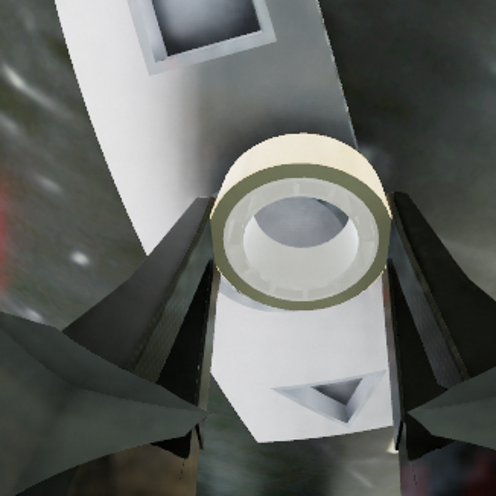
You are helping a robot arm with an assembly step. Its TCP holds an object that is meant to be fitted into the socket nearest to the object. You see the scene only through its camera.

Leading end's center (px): (301, 208)
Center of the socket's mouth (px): (275, 251)
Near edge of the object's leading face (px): (310, 133)
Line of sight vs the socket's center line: 35°
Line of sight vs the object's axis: 30°

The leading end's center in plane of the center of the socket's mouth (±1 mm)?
No
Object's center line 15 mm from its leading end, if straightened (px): (299, 239)
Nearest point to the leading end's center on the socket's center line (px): (272, 270)

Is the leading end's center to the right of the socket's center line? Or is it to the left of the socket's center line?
Right

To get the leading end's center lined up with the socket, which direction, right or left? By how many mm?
Left, 5.8 mm

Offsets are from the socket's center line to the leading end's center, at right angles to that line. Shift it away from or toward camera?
Away
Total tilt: 1°
